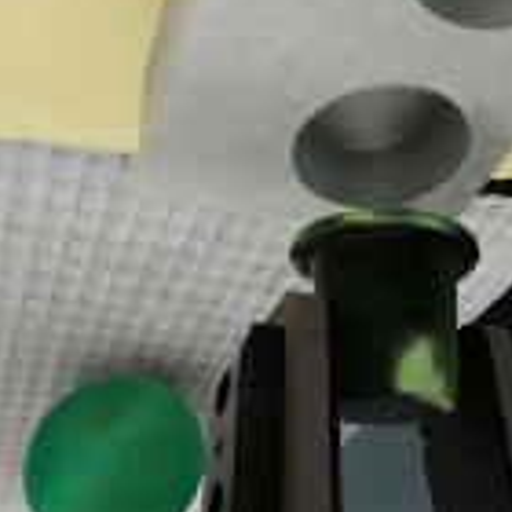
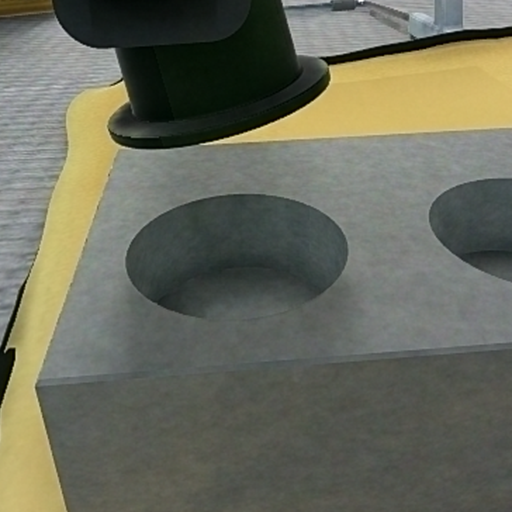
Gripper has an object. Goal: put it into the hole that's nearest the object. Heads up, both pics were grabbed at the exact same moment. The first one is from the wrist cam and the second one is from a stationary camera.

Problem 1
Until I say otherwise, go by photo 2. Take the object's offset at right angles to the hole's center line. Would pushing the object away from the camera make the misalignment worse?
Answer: Yes
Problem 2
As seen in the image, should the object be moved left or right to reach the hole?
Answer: Right
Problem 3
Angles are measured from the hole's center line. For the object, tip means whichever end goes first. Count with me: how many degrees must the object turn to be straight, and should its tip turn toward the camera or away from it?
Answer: 4 degrees, away from the camera.
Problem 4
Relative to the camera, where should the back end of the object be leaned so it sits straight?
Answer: Toward the camera
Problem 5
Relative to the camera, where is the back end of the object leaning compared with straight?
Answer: Away from the camera
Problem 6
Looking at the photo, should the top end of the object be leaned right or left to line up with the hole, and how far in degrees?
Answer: Right, 12°
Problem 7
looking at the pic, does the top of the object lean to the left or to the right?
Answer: left
